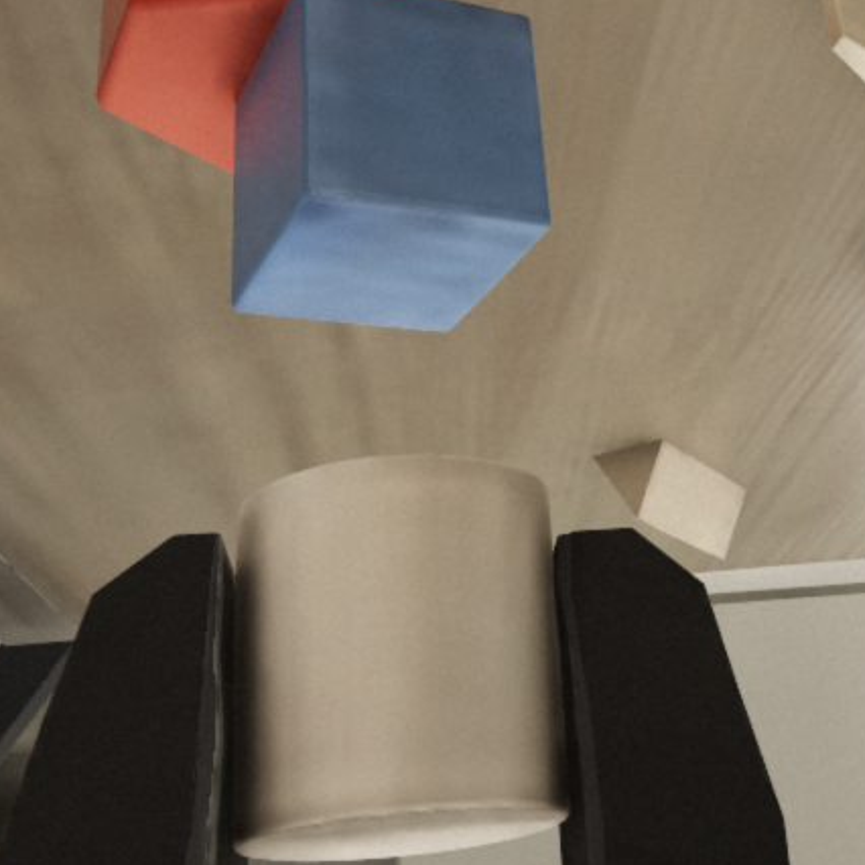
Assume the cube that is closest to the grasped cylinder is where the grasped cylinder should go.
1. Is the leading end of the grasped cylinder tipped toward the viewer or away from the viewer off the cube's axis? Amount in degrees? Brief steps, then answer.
If it were straight, the grasped cylinder would be seen about 74° from end-on
It's seen about 71° from end-on
Its back end leans 74 - 71 = 3° toward the viewer, so its leading end points away from the viewer
Final answer: Away, 3 degrees
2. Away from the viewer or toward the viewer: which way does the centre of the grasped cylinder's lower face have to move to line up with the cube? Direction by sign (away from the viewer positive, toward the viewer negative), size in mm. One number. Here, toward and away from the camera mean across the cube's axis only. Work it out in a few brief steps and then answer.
Leading end at (397, 510), cube at (386, 273)
Gap along the axis ≈ 31.7 mm
Pushed straight on, it lands at (385, 219)
Its miss has a component of 54.0 px toward the viewer
Scale that way ≈ 4.15 px/mm
Offset = 54.0 / 4.15 = 13.0 mm
Final answer: 13.0
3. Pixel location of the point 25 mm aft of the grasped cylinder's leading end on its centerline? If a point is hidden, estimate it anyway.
(405, 783)
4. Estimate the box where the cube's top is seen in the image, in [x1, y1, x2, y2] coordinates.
[228, 191, 556, 337]
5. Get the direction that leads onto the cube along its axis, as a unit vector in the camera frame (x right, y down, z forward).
[-0.11, -0.90, 0.43]
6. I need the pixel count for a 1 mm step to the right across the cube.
8.9
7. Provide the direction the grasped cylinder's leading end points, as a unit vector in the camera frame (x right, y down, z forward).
[-0.11, -0.88, 0.47]
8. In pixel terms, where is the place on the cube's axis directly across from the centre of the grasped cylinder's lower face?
(397, 545)
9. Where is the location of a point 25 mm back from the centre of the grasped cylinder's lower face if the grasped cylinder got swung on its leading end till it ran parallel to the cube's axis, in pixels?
(407, 784)
